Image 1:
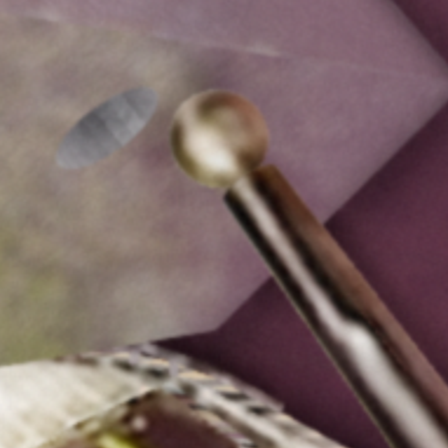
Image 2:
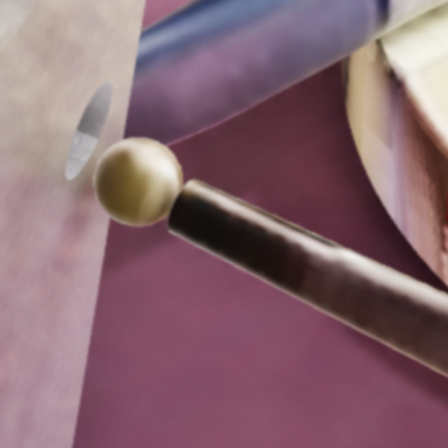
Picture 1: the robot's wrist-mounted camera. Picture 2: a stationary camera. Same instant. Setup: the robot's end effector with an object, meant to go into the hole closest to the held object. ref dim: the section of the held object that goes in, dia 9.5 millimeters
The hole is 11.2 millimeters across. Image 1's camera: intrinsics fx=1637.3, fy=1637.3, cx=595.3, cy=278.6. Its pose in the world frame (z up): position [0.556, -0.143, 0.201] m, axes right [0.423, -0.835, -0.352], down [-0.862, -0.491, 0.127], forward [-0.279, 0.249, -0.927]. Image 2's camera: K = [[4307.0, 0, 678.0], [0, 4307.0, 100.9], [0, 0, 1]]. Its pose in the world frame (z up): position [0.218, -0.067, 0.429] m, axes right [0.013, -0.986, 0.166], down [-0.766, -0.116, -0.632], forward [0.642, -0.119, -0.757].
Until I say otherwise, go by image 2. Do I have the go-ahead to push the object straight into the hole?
Not yet. Tilt the object's back end 3.4° up in the image, pivoting on its leading end. Shift the object 2.8 mm up in the image and 9.7 mm closer to the camera. Then slide it straight in.
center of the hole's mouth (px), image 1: (107, 128)
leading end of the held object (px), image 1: (190, 100)
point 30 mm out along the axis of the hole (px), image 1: (306, 373)
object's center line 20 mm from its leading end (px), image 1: (311, 261)
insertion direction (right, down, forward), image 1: [-0.64, -0.75, 0.14]
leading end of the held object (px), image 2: (99, 163)
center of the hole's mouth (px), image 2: (89, 130)
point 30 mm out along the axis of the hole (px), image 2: (350, 236)
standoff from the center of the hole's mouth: 0.1 mm
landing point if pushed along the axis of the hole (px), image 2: (98, 162)
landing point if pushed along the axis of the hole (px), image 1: (189, 99)
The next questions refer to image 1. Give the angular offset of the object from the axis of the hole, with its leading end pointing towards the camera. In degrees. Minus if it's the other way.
2.6
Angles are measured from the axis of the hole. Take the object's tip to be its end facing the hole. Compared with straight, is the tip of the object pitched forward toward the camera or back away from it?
The tip is pitched forward toward the camera.
